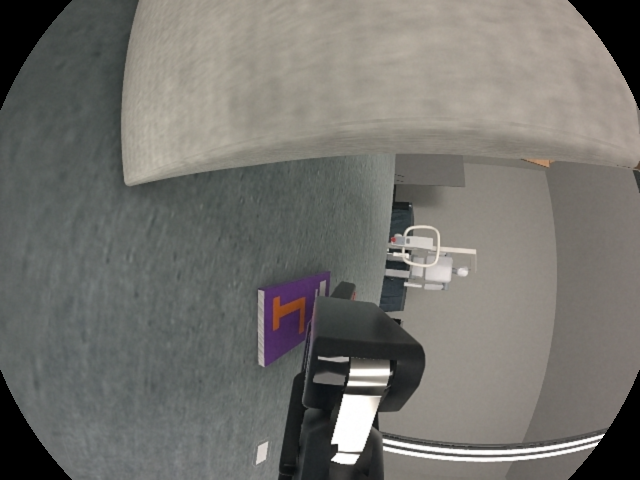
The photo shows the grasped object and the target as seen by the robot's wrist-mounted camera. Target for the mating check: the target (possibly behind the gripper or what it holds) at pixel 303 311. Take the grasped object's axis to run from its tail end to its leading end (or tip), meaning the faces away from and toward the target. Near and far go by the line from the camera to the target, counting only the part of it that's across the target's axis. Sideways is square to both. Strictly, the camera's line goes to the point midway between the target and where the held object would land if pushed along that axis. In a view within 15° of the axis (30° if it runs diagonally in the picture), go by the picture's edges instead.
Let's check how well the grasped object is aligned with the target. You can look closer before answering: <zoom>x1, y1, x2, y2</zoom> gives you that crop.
<zoom>230, 220, 410, 400</zoom>
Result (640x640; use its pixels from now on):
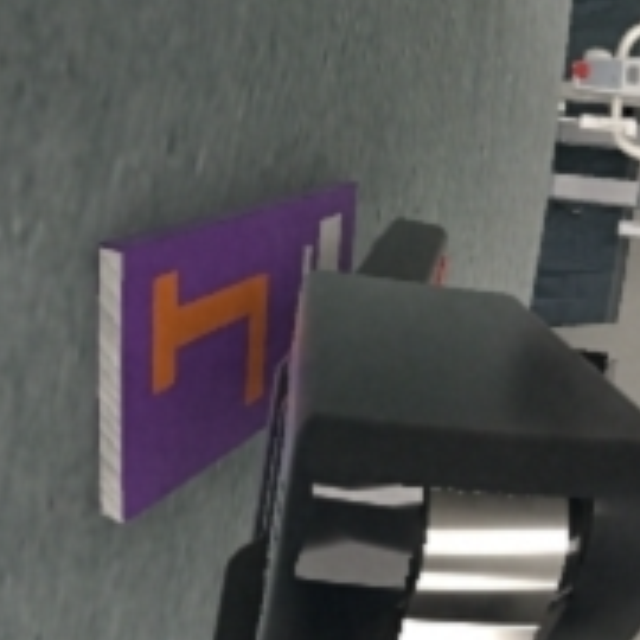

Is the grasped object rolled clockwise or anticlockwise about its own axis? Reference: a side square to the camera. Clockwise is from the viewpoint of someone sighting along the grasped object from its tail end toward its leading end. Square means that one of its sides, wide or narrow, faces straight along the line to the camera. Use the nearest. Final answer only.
Anticlockwise

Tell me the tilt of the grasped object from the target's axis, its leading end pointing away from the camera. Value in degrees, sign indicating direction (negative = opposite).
-13

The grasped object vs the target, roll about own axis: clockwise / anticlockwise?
Anticlockwise

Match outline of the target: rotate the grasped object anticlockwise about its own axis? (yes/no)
No

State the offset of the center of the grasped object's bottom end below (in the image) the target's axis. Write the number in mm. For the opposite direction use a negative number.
9

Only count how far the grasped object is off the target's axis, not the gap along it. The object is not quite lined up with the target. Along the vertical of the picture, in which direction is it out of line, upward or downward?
Downward

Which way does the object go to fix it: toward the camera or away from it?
Toward the camera, 5 mm.

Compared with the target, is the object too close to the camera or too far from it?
Too far

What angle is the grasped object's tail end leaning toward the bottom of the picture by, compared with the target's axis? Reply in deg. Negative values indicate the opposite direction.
1

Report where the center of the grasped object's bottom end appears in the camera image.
[327, 377]

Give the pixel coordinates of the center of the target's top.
[261, 326]

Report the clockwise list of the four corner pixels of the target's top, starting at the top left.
[123, 247], [358, 180], [344, 371], [123, 526]

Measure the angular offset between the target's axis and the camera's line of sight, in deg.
63 deg

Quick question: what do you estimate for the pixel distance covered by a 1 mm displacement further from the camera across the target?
1.8

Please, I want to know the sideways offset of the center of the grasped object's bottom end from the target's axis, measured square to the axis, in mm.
10 mm
